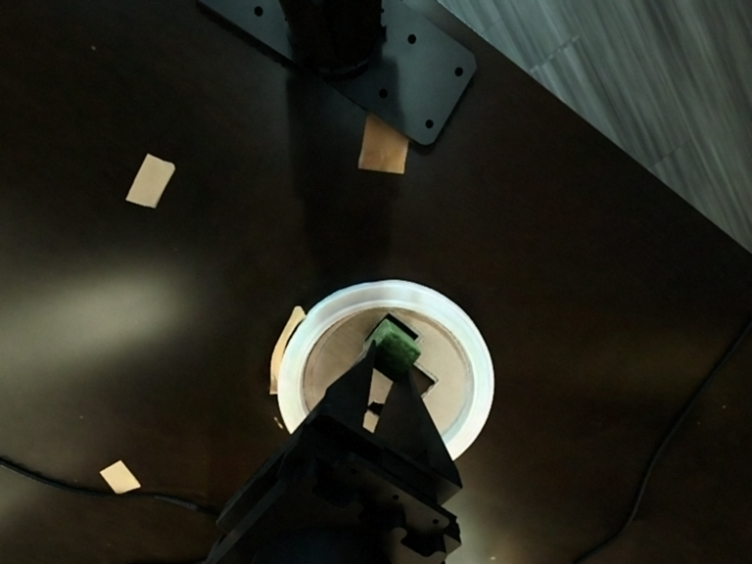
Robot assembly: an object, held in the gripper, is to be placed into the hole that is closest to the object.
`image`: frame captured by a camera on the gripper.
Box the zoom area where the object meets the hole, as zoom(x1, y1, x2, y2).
zoom(350, 280, 470, 400)
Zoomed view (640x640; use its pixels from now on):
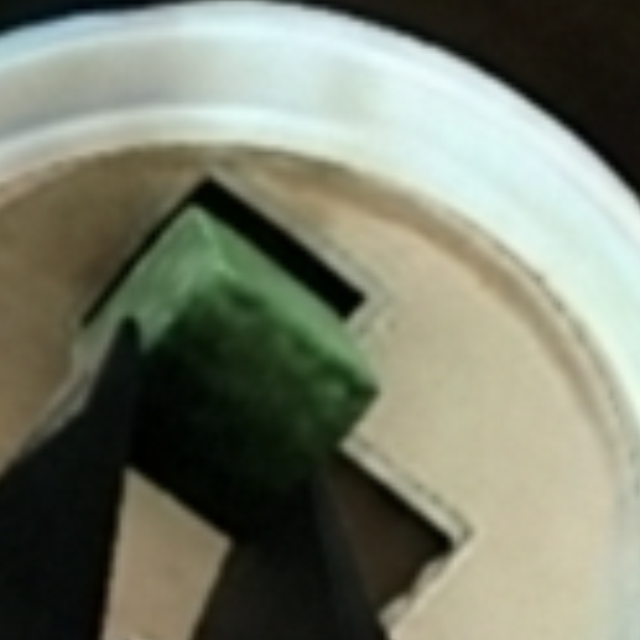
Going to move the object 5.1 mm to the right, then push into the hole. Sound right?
No. Swing the object's back end 4.4° to the left, pivoting on its leading end. Twist it 2.1° anticlockwise, as seen from its back end. Then make that move, and slide it straight in.
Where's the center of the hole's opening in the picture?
[234, 310]
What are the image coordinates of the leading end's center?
[204, 329]
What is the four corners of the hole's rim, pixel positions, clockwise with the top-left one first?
[209, 157], [395, 294], [258, 458], [74, 327]
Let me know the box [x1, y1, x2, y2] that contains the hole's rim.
[74, 157, 395, 458]
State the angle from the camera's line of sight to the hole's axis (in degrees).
23.5°
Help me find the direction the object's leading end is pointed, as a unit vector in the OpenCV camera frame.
[-0.09, -0.15, 0.99]
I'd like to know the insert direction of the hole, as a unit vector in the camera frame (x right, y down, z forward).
[-0.02, -0.18, 0.98]
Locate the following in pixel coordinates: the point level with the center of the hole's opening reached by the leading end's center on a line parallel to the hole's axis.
[203, 318]
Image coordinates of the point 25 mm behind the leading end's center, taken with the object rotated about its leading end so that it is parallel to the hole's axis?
[216, 405]
